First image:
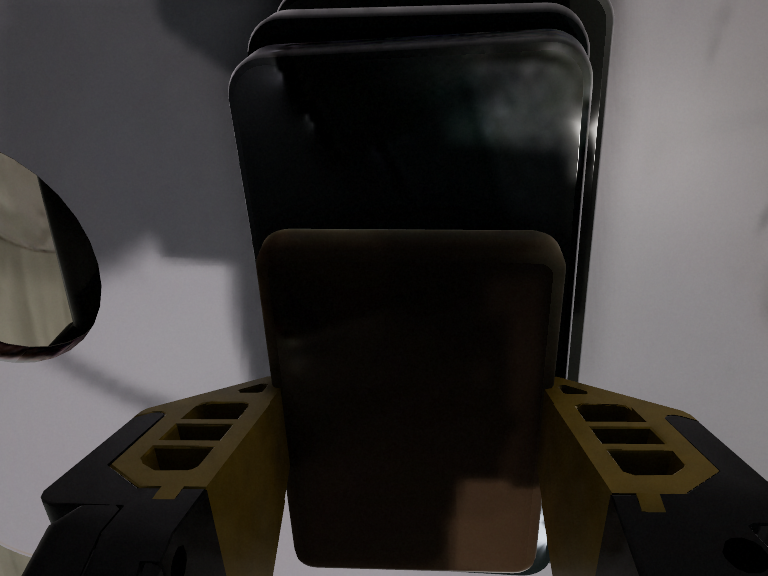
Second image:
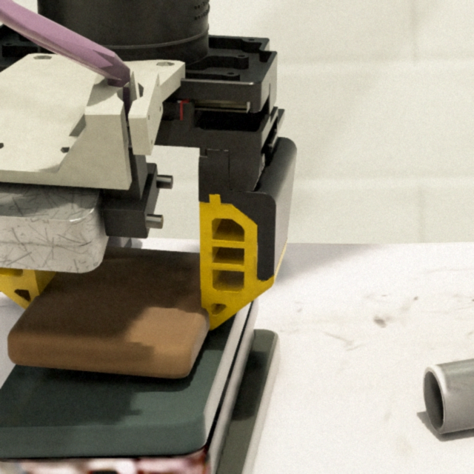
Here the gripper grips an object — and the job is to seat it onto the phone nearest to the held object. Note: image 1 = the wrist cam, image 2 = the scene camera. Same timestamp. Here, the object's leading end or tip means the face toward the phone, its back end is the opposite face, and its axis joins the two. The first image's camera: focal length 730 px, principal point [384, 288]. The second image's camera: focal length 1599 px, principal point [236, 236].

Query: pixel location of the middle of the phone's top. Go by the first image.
[414, 365]
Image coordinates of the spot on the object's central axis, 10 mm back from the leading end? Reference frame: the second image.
[125, 295]
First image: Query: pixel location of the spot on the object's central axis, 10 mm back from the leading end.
[412, 430]
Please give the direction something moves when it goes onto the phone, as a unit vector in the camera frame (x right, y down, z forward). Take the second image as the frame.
[0.07, 0.94, 0.32]
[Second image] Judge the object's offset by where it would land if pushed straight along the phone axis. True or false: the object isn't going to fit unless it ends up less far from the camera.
False
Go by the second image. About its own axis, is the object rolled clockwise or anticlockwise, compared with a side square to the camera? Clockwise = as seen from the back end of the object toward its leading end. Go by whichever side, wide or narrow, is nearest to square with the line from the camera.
clockwise
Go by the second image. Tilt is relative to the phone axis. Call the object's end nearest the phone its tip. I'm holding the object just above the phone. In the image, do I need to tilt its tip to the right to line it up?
Yes
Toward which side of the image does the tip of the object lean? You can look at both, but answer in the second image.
Left
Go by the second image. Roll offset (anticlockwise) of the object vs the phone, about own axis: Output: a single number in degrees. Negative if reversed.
-1
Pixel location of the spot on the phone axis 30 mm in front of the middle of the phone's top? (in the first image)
[399, 450]
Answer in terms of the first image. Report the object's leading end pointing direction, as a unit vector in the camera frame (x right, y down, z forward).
[0.05, -0.50, 0.87]
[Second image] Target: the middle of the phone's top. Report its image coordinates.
[130, 332]
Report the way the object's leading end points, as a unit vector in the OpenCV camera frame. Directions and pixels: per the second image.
[-0.02, 0.94, 0.33]
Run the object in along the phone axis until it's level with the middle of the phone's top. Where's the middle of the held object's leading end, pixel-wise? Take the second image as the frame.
[127, 338]
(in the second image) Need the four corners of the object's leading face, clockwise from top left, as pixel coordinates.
[74, 270], [231, 281], [186, 382], [5, 367]
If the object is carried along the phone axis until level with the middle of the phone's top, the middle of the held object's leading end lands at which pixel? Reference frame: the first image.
[415, 385]
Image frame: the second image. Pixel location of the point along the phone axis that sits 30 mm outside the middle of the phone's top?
[122, 254]
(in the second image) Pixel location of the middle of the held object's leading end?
[126, 321]
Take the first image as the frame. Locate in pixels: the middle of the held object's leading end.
[412, 402]
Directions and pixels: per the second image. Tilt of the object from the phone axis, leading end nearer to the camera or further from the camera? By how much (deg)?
1° further
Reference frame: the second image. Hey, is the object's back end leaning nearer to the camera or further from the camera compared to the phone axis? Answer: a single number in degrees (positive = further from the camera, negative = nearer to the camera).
-1
